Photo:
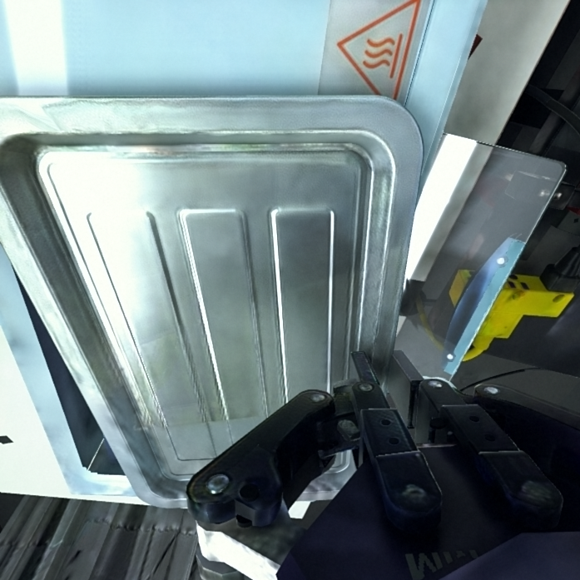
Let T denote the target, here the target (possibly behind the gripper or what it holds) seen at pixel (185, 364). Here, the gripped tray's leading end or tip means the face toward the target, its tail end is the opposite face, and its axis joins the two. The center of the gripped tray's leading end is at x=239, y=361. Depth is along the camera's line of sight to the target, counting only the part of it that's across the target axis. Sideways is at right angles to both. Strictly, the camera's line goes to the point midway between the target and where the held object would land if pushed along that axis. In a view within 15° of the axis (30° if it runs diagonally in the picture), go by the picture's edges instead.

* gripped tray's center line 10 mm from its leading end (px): x=236, y=374
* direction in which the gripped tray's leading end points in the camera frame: [-0.06, -0.56, 0.82]
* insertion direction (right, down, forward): [-0.05, -0.58, 0.81]
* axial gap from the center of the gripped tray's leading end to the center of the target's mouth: 5.6 mm
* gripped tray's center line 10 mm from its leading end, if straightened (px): x=236, y=374
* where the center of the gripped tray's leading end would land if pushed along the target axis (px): x=241, y=353

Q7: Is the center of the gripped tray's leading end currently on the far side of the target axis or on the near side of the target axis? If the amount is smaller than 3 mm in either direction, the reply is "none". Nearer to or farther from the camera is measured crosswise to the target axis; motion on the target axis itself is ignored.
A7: near side

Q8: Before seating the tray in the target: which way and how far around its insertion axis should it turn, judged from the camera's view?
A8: clockwise 10°

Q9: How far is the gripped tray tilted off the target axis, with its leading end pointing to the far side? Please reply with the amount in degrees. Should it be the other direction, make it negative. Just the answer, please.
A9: 1

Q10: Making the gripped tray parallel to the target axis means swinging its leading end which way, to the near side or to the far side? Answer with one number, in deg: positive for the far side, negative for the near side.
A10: -1

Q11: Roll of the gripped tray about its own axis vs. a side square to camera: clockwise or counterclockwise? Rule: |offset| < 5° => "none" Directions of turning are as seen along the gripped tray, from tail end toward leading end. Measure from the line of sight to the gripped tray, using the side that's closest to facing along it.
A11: counterclockwise
